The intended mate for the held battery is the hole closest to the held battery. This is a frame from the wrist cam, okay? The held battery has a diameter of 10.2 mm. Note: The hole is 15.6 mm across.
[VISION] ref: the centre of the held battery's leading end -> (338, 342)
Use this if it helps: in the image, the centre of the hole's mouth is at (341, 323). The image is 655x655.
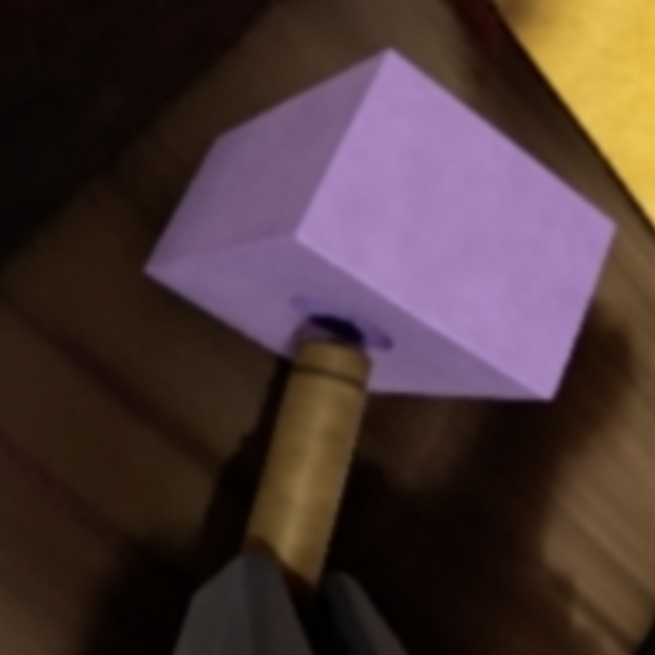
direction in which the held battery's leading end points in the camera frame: [0.24, -0.88, 0.41]
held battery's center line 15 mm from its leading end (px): (309, 451)
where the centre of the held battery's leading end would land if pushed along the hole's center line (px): (350, 317)
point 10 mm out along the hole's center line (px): (310, 387)
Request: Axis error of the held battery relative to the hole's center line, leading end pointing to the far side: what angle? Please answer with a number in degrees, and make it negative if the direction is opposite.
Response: 0
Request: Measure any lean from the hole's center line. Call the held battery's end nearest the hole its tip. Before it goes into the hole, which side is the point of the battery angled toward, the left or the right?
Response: It's angled toward the left.
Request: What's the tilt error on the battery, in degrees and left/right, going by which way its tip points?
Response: 10° left
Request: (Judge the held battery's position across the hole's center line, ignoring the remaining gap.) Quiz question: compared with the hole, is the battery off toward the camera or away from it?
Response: Toward it
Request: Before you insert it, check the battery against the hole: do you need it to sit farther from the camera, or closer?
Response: Farther
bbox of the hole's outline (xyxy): [290, 295, 393, 349]
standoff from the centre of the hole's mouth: 3.8 mm
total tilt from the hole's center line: 10°
